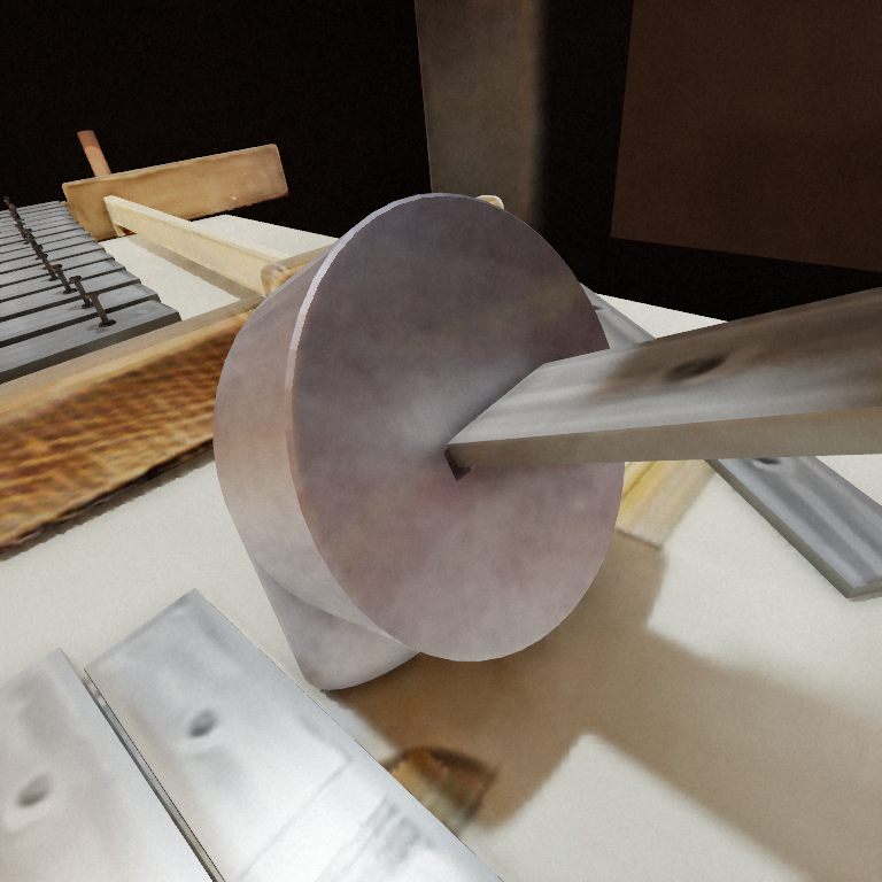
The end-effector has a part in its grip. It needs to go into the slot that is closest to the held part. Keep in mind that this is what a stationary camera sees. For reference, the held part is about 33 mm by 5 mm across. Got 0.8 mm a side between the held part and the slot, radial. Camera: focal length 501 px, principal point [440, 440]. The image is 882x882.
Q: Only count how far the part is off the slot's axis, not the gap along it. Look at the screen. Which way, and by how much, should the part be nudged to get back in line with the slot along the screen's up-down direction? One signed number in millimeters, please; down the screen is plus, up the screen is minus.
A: +3 mm
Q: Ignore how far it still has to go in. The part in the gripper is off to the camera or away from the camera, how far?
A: To the camera, 1 mm.
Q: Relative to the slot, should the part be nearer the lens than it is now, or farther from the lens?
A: Farther
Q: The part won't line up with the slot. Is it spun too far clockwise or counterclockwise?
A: It's spun 3° too far counterclockwise.
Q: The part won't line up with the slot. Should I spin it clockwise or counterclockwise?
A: Spin it 3° clockwise.
